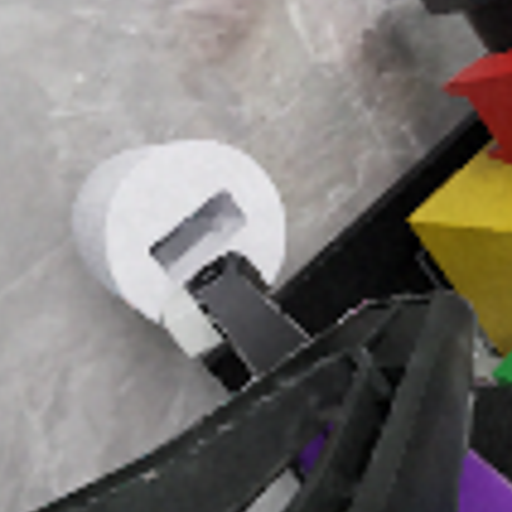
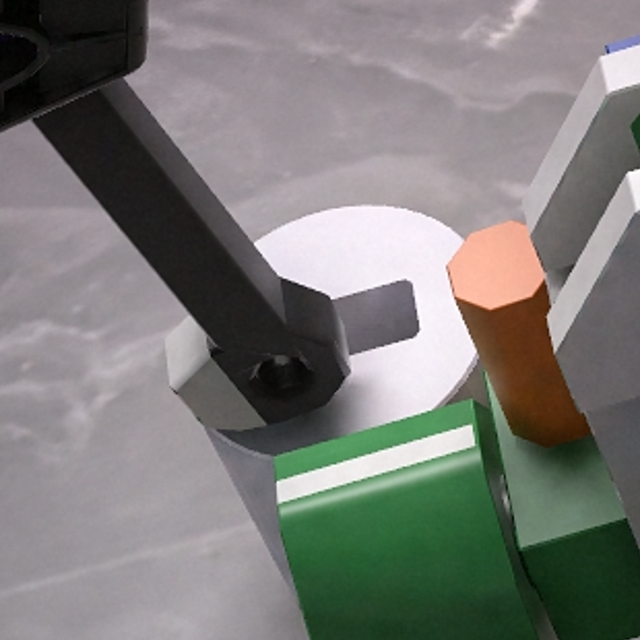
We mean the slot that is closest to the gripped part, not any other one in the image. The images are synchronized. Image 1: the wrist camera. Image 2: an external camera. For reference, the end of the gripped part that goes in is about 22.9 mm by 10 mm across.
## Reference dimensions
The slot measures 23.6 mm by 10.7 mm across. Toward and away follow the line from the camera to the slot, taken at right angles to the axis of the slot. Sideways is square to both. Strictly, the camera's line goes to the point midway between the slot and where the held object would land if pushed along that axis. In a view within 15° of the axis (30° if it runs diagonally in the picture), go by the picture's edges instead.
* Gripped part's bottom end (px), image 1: (206, 289)
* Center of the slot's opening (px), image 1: (199, 235)
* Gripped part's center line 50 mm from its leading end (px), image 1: (269, 365)
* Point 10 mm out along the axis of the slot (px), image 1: (214, 238)
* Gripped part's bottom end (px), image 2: (293, 392)
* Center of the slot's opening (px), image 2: (334, 329)
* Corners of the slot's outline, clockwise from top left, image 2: (248, 322), (411, 277), (421, 335), (256, 381)
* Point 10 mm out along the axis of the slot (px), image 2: (313, 285)
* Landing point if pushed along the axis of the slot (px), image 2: (296, 400)
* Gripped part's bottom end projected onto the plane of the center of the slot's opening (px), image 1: (204, 288)
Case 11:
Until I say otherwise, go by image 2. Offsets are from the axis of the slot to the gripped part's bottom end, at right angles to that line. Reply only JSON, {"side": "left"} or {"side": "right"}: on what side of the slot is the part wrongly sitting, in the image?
{"side": "left"}
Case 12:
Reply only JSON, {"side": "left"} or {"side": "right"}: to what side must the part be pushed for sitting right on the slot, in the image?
{"side": "right"}
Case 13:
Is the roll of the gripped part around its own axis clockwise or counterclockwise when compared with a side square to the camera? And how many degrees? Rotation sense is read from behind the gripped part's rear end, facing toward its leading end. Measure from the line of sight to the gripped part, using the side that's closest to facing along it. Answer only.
Clockwise, 23°
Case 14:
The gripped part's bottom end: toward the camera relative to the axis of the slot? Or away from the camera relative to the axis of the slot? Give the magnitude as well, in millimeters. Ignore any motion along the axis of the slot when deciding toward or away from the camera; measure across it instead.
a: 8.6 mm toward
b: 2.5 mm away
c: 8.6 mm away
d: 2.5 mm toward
a
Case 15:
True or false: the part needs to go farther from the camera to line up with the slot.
True
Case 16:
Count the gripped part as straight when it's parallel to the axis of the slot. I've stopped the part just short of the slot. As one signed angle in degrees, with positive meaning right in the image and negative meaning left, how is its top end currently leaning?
-9°
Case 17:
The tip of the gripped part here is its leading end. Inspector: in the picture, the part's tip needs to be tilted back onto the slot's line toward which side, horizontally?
Left
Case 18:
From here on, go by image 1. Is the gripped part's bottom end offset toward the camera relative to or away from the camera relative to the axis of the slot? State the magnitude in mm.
Away, 5.3 mm
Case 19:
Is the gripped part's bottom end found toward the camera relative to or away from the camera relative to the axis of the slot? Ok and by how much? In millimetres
Away, 5.3 mm
